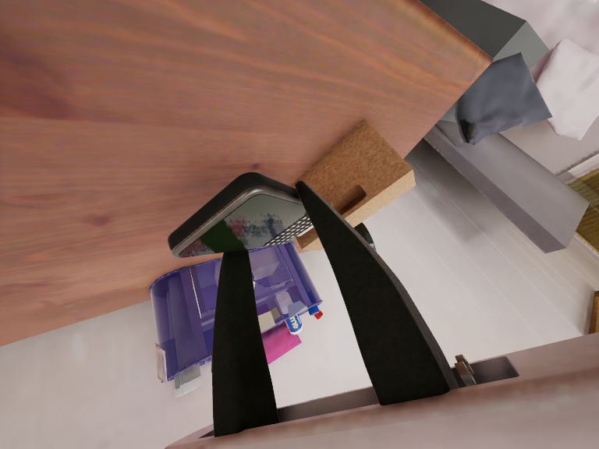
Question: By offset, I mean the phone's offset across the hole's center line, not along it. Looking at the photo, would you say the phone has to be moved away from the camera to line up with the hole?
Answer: No
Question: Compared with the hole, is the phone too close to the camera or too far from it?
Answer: Too far
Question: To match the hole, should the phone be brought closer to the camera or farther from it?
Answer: Closer
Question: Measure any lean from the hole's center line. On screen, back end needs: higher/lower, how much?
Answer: Higher, 5°
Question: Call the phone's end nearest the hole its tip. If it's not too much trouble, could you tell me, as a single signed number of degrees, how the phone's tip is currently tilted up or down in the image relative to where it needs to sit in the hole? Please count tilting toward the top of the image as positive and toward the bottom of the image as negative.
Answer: +5°
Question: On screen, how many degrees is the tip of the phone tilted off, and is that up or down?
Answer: 5°, up
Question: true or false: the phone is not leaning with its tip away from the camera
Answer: false
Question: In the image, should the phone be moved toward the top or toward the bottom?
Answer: Top
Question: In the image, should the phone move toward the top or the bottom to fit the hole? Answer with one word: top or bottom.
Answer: top
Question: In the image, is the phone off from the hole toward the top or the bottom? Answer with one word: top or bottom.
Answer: bottom
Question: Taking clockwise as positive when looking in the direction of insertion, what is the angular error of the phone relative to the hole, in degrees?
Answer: 3°
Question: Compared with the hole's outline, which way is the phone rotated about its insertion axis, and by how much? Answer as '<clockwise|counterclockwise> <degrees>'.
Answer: clockwise 3
